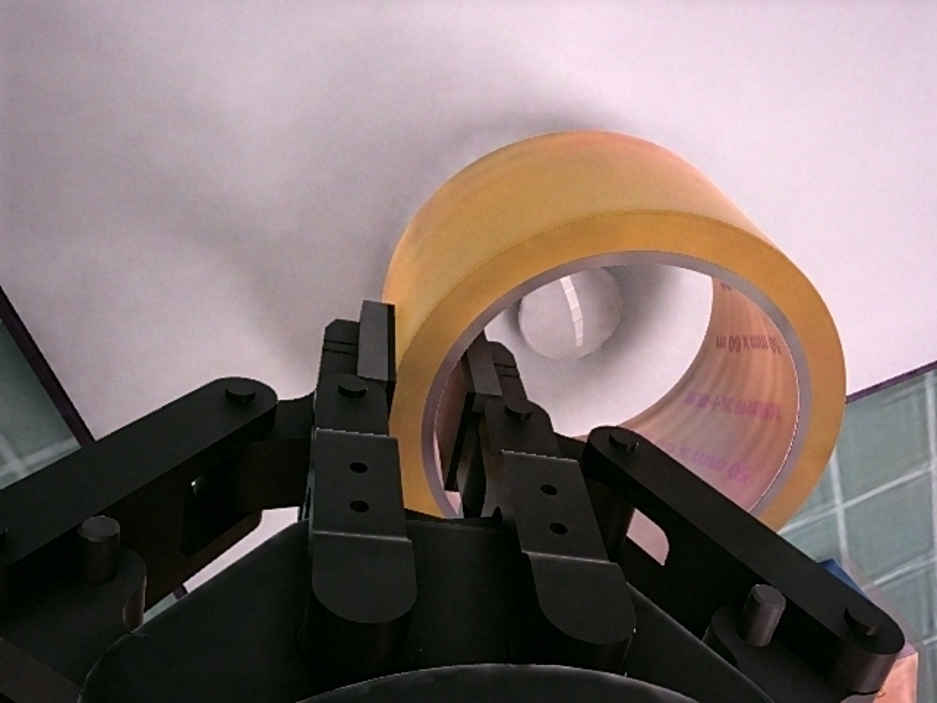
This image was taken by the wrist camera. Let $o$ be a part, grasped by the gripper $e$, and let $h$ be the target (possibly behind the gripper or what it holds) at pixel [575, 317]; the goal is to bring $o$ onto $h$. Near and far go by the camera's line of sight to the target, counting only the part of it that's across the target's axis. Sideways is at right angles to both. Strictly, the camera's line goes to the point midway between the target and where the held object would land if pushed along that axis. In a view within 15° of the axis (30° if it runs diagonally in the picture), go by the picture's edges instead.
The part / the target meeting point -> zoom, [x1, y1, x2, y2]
[270, 50, 780, 560]
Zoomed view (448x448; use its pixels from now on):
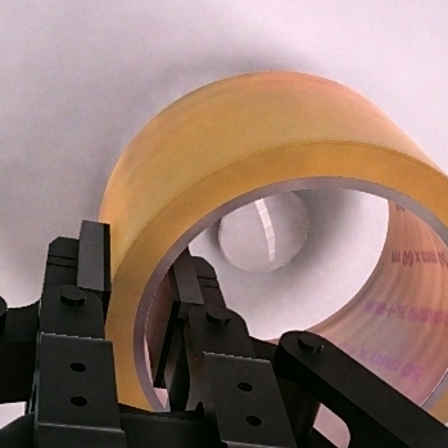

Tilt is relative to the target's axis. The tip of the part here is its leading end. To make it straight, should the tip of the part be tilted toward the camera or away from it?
The tip should be tilted 6° toward the camera.

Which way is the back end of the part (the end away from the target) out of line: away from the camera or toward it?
Toward it

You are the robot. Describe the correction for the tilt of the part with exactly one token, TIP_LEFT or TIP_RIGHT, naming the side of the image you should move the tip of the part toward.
TIP_LEFT

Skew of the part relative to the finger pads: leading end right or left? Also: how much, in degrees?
0 deg

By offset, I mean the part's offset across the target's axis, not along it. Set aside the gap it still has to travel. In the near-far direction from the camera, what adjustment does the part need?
Move it farther from the camera.

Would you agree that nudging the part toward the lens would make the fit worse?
Yes

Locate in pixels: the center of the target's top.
(268,234)

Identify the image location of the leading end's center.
(262,232)

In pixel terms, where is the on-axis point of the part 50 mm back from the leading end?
(299,323)

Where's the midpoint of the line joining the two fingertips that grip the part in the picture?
(126,275)

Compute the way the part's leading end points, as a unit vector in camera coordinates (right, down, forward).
[-0.09, -0.47, 0.88]

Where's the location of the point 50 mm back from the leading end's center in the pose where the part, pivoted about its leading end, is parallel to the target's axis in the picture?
(331,321)

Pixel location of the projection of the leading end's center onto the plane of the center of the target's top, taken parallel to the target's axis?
(249,216)
